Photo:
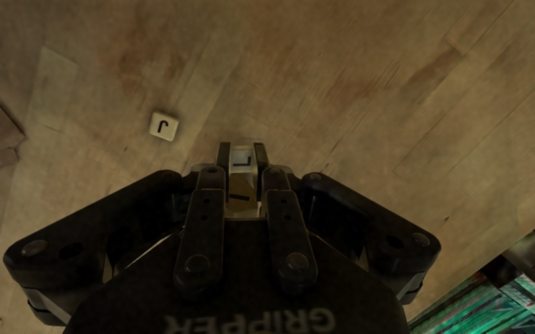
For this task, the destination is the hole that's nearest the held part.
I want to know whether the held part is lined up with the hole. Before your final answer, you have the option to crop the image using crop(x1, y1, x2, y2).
crop(190, 120, 310, 240)
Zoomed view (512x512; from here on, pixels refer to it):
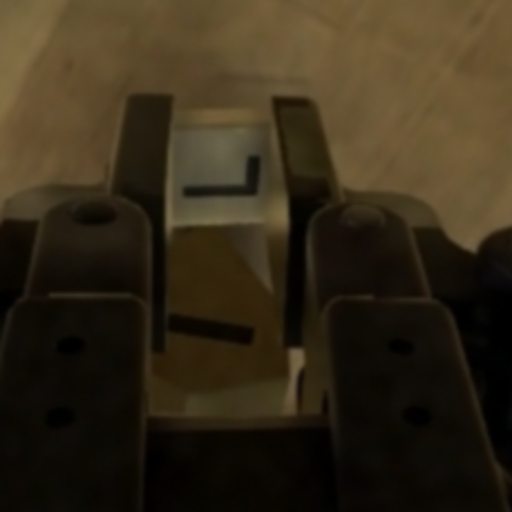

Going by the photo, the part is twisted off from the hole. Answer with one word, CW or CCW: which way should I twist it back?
CW

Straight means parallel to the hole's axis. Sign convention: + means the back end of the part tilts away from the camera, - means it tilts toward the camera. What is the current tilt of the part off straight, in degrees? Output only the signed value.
-11

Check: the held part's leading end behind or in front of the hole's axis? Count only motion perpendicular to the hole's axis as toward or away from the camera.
In front

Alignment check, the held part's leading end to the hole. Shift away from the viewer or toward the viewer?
Away

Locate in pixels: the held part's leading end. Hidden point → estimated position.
(219, 218)

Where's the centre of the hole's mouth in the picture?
(196, 327)

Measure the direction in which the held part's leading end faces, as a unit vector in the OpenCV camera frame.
[-0.09, 0.80, 0.59]

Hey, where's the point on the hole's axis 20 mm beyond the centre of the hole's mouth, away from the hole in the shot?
(217, 226)

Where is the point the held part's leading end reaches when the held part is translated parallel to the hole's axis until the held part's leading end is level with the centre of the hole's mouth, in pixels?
(193, 342)

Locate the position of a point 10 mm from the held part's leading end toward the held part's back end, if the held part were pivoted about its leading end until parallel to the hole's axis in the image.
(231, 161)
